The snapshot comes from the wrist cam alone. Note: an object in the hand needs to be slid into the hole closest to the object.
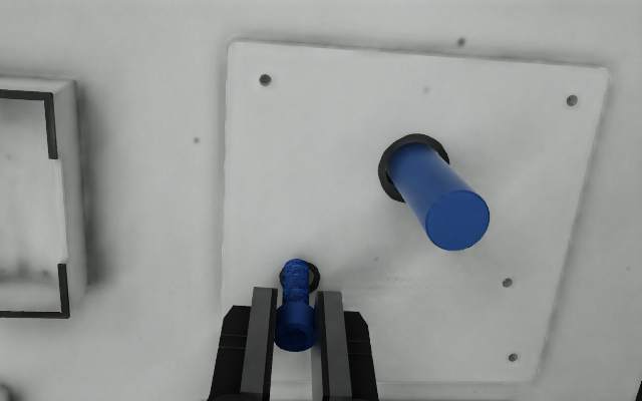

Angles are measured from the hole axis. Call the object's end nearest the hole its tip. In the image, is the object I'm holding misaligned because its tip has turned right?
Yes

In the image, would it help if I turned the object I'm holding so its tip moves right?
No

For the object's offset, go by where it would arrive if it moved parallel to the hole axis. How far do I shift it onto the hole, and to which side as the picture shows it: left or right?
0.8 mm to the right

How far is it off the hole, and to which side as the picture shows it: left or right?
0.8 mm to the left

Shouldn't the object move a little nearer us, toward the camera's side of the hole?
No

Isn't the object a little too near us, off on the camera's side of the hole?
Yes

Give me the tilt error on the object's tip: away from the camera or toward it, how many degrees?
Toward the camera, 15°
